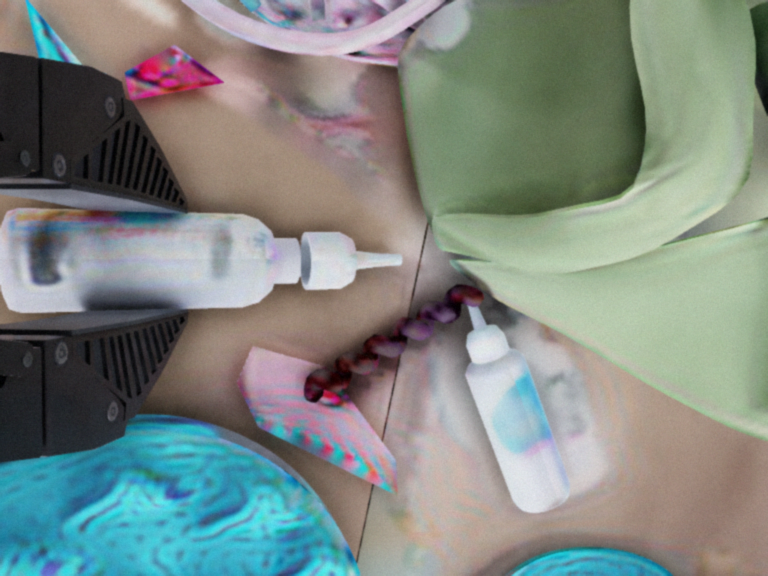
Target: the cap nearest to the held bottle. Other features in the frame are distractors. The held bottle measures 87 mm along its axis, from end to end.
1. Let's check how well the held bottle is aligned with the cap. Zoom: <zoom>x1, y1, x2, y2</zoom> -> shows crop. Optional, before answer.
<zoom>170, 160, 390, 380</zoom>
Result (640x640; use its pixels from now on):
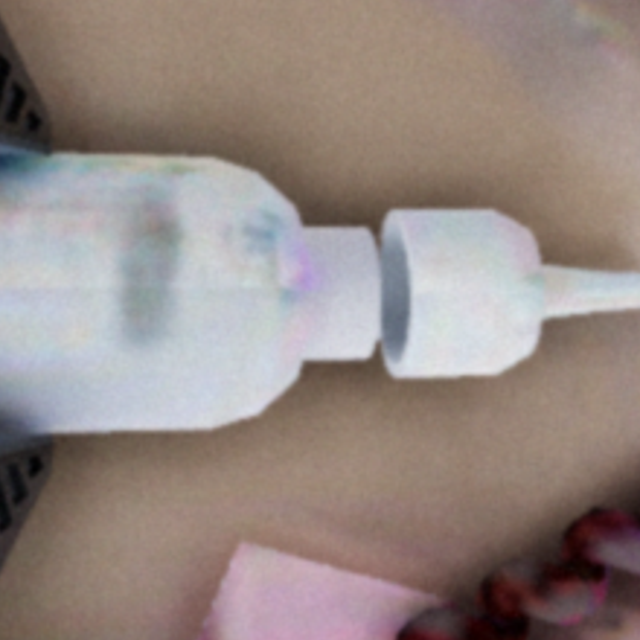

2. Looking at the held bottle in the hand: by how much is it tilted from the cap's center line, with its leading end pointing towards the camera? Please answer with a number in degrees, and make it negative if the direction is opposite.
-2

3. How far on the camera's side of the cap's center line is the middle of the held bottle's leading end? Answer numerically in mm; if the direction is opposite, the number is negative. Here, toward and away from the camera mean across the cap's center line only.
-1.6

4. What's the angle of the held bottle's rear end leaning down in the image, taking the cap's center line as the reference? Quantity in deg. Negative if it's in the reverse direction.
-1

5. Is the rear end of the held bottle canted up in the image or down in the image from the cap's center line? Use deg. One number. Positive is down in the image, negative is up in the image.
-1

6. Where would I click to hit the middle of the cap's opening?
(393,293)

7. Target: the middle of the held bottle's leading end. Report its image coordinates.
(364,293)

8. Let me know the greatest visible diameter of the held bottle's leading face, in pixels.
131 px

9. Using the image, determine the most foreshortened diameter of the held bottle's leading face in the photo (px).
32 px

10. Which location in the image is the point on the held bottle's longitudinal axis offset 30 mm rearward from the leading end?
(102,293)

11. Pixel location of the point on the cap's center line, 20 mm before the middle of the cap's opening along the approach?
(221,295)

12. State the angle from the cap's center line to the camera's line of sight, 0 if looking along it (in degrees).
77 deg
